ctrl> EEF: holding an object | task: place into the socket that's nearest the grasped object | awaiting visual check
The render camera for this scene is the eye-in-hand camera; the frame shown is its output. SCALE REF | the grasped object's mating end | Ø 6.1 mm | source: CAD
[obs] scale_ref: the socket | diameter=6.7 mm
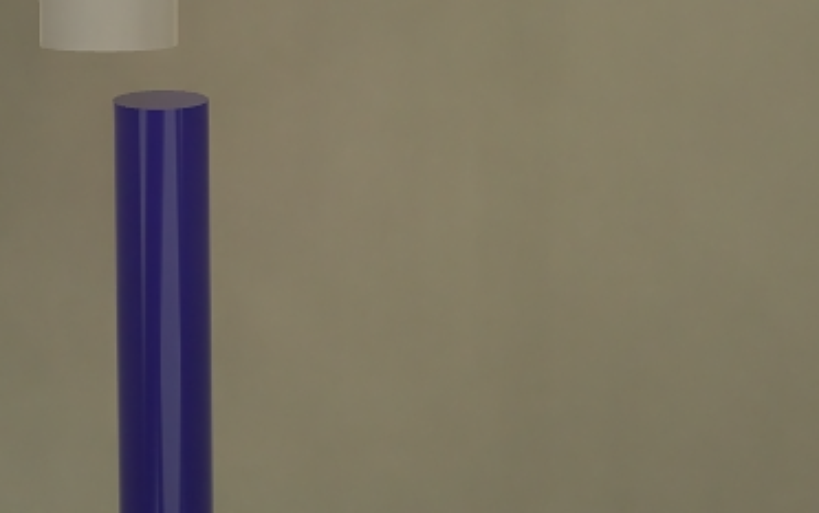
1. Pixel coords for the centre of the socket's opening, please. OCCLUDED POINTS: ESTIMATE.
(108, 45)
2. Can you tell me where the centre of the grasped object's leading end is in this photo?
(160, 99)
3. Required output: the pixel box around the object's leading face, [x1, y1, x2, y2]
[112, 90, 208, 109]
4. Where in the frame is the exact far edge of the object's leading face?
(160, 90)
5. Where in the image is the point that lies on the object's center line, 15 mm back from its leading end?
(163, 327)
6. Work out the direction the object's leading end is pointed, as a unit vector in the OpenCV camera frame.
[-0.01, -0.98, -0.21]
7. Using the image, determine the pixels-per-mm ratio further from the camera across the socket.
1.5
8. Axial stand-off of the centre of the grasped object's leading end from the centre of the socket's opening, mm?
3.7 mm
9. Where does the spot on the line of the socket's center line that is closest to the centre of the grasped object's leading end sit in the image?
(109, 105)
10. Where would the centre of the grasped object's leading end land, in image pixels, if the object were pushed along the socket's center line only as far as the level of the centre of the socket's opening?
(160, 40)
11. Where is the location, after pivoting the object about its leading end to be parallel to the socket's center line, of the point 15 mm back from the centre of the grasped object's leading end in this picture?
(161, 333)
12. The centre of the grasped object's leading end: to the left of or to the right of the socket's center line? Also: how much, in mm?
3.2 mm right
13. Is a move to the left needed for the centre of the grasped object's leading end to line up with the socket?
yes
